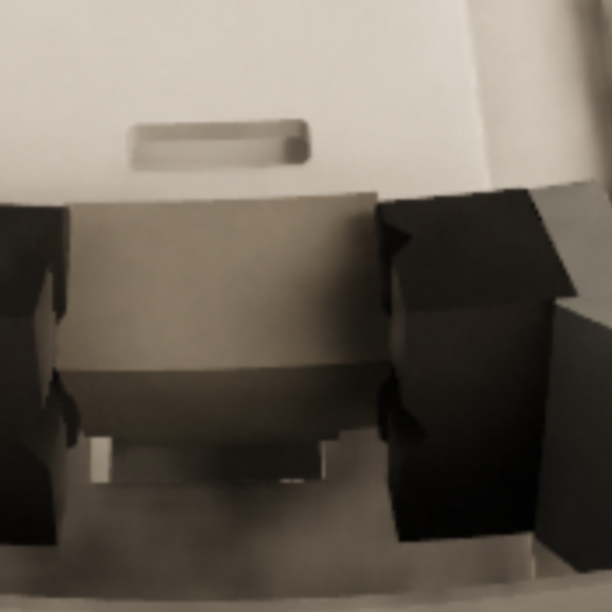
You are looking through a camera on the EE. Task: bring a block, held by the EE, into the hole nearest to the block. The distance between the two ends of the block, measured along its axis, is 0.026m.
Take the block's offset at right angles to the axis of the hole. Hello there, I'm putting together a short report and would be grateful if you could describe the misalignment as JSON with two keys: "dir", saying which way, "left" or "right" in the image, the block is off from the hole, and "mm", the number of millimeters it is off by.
{"dir": "right", "mm": 2.1}
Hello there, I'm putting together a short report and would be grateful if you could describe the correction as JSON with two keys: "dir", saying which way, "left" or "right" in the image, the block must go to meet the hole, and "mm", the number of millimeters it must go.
{"dir": "left", "mm": 2.1}
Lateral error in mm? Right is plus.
2.1 mm
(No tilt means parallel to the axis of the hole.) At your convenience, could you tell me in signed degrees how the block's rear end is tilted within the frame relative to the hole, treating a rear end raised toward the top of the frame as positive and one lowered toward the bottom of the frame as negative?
+4°
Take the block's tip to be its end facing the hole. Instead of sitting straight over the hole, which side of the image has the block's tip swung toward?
Left
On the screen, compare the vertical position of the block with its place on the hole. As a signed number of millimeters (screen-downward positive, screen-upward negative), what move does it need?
+1.8 mm
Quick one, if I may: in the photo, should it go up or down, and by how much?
Down, 1.8 mm
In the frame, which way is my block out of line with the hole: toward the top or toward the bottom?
top
